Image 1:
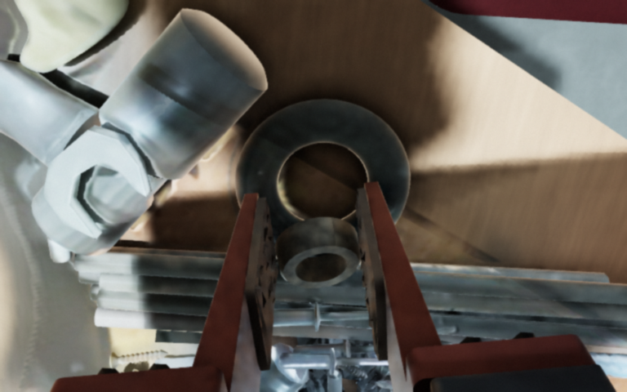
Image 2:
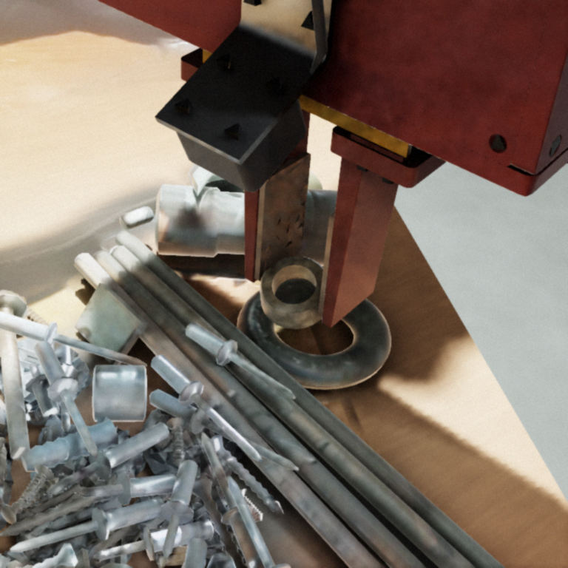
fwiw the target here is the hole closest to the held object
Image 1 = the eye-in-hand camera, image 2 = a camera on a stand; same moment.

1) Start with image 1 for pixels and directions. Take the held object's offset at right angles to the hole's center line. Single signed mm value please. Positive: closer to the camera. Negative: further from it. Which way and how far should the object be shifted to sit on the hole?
9
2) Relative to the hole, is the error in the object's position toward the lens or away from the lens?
Away from the lens
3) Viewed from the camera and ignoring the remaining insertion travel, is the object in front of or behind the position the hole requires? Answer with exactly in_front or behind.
behind
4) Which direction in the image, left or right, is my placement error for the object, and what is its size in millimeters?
Left, 3 mm
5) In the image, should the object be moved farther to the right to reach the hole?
Yes
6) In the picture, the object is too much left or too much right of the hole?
Too much left
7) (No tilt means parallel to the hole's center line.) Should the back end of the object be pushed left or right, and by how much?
Left, 5°
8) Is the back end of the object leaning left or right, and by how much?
Right, 5°
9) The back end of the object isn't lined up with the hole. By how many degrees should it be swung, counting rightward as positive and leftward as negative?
-5°
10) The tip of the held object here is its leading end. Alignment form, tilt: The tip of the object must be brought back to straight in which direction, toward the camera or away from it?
The tip must be brought back 26° away from the camera.
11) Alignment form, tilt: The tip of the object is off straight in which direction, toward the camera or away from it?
The tip is off straight by 26° toward the camera.
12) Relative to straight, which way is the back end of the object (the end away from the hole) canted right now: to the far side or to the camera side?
Far side
